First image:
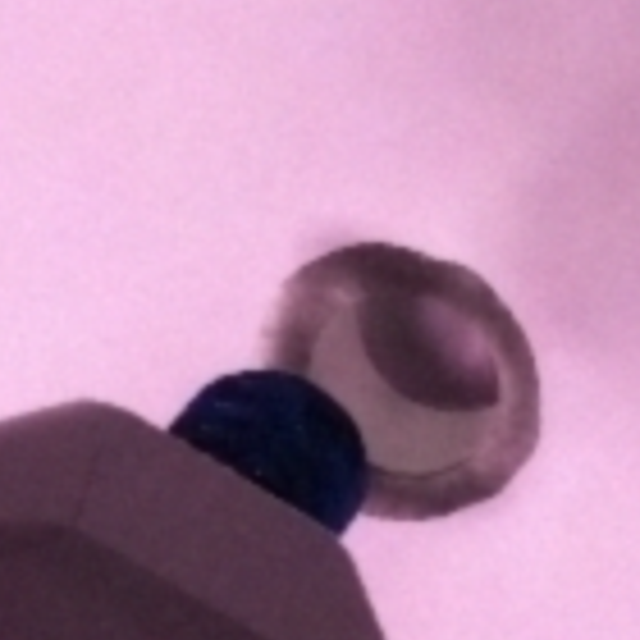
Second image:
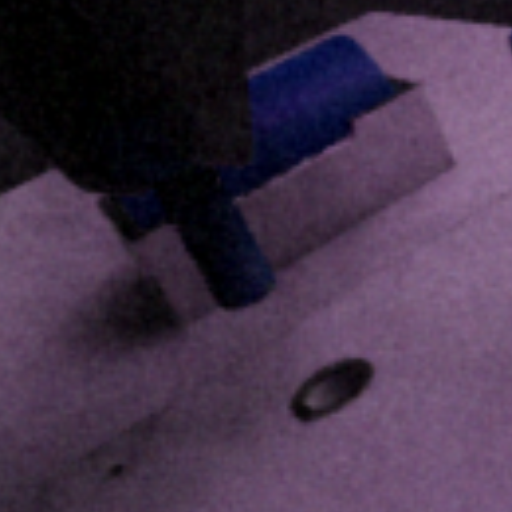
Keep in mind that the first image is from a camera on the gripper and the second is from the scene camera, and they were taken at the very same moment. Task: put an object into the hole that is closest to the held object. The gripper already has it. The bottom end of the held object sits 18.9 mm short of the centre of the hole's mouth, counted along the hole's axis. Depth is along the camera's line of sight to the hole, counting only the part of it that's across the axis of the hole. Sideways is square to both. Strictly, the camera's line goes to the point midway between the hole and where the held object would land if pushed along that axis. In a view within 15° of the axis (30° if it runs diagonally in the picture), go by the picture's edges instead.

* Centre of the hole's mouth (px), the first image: (403, 386)
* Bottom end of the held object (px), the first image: (272, 460)
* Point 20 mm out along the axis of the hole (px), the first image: (280, 552)
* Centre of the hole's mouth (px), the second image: (331, 387)
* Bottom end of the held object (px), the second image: (249, 294)
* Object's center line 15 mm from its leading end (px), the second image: (194, 195)
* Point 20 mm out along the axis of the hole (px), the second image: (265, 272)
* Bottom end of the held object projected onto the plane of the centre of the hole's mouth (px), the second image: (314, 403)
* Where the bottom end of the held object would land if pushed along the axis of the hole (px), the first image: (389, 311)
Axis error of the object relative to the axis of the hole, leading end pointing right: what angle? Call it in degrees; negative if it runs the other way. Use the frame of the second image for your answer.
-1.2
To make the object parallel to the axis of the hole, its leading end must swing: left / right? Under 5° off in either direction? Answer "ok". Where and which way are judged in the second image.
ok
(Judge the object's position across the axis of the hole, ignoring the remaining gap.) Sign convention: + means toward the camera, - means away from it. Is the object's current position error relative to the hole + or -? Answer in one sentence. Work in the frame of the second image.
The error is +.
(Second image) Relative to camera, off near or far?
Near
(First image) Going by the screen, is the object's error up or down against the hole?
The error is up on the screen.
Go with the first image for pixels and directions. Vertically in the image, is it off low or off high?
High
